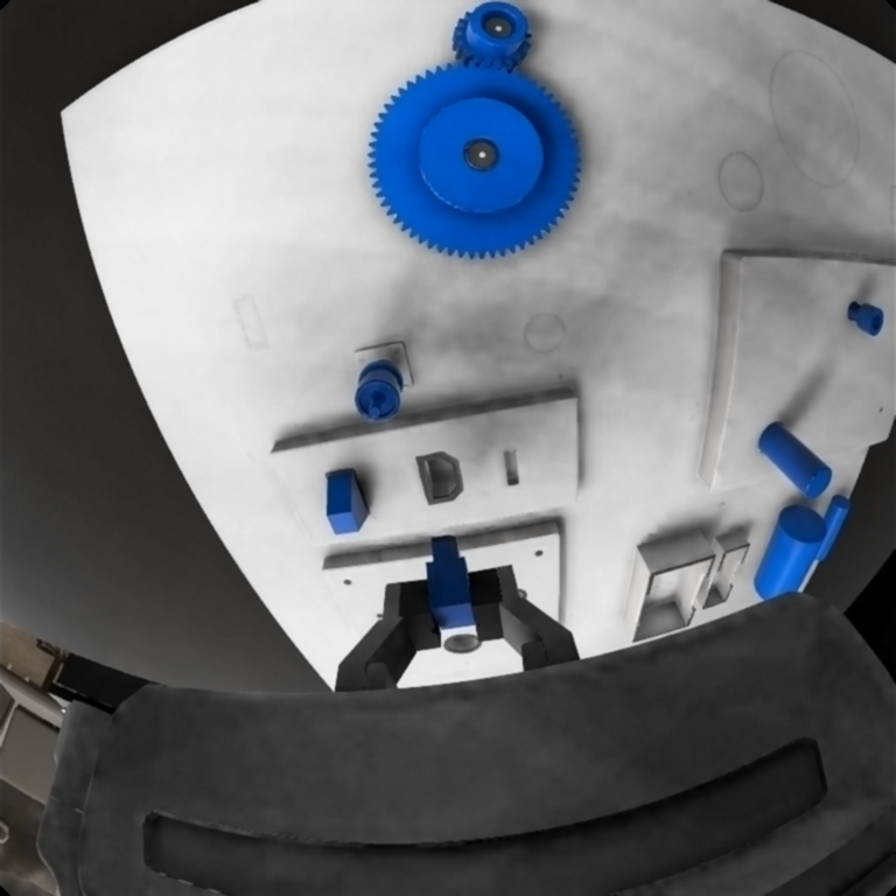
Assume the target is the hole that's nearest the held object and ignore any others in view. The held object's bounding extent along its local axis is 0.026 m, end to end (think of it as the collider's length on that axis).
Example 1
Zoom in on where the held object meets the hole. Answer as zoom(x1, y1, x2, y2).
zoom(320, 460, 540, 680)
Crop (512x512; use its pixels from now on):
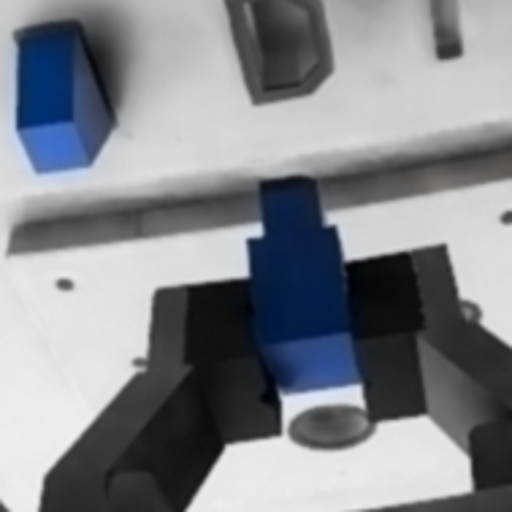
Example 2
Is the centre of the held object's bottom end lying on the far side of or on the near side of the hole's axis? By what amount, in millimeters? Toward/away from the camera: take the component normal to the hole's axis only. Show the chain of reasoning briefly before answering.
Leading end at (295, 204), hole at (282, 44)
Gap along the axis ≈ 27.4 mm
Pushed straight in, it lands at (286, 89)
Its miss has a component of 44.7 px to the far side
Scale that way ≈ 4.75 px/mm
Offset = 44.7 / 4.75 = 9.4 mm
Answer: 9.4 mm to the far side
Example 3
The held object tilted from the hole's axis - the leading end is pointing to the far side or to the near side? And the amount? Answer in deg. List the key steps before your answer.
Leading end at (295, 204)
20 mm back along its center line: (309, 327)
If it were straight, that would be at (303, 308)
The difference has a component of 22.9 px to the far side
At about 4.45 px/mm, that's 22.9 / 4.45 = 5.1 mm
Its back end leans asin(5.1 / 20) = 15° that way, so its leading end points to the near side
Answer: 15° to the near side
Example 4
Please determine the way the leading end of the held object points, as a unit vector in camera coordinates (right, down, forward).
[-0.10, -0.73, 0.68]
